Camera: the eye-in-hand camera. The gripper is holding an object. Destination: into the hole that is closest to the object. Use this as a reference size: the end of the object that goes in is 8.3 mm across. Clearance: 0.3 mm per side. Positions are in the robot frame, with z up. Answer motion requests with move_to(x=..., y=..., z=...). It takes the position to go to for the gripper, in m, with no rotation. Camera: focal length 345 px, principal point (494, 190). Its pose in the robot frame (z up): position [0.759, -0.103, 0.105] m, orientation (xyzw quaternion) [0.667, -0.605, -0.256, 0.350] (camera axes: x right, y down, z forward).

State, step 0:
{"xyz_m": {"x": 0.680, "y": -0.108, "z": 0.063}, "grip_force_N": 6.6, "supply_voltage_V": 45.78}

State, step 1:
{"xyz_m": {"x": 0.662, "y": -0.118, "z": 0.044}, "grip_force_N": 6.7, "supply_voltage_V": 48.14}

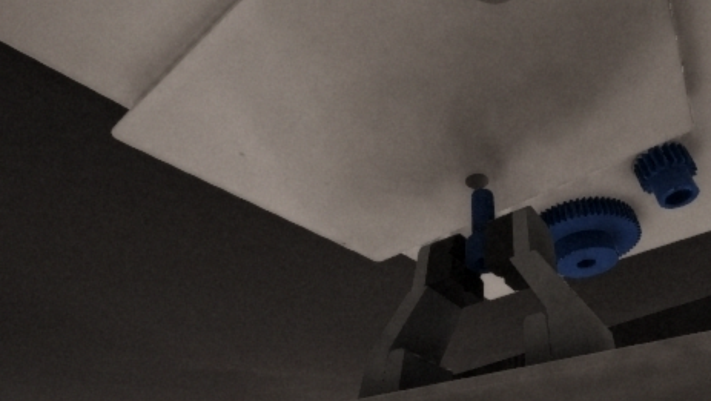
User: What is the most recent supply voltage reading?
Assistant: 48.14 V

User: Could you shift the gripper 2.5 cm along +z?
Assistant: move_to(x=0.662, y=-0.118, z=0.069)

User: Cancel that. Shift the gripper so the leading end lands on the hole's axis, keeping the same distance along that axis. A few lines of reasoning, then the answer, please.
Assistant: Now at {"x": 0.662, "y": -0.118, "z": 0.044}
Move by {"x": 0.000, "y": 0.002, "z": 0.000}
x: 0.662 + 0.000 = 0.662
y: -0.118 + 0.002 = -0.116
z: 0.044 + 0.000 = 0.044
Answer: move_to(x=0.662, y=-0.116, z=0.044)
